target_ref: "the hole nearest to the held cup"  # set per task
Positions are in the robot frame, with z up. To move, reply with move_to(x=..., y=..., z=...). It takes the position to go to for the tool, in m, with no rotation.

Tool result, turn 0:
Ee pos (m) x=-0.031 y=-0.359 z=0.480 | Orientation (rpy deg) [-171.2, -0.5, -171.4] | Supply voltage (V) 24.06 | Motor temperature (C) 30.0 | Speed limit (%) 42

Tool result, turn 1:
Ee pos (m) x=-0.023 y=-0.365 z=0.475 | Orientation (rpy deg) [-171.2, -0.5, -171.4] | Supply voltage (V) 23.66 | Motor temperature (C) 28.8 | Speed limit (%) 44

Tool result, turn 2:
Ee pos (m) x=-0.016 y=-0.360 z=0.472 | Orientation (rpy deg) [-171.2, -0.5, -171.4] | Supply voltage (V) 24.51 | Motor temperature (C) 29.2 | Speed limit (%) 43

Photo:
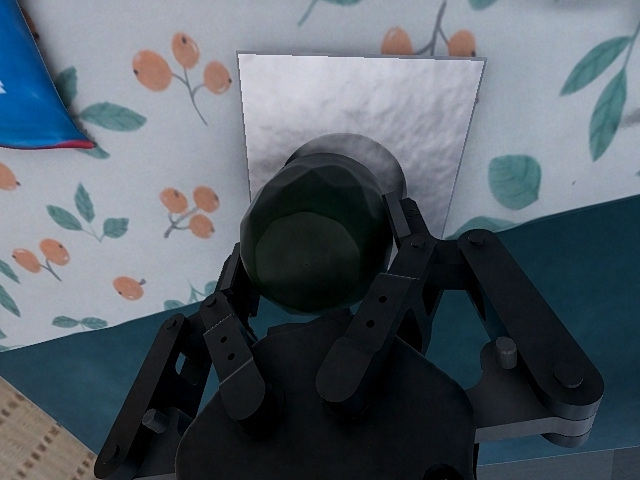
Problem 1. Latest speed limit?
43%
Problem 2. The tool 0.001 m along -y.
move_to(x=-0.016, y=-0.361, z=0.472)
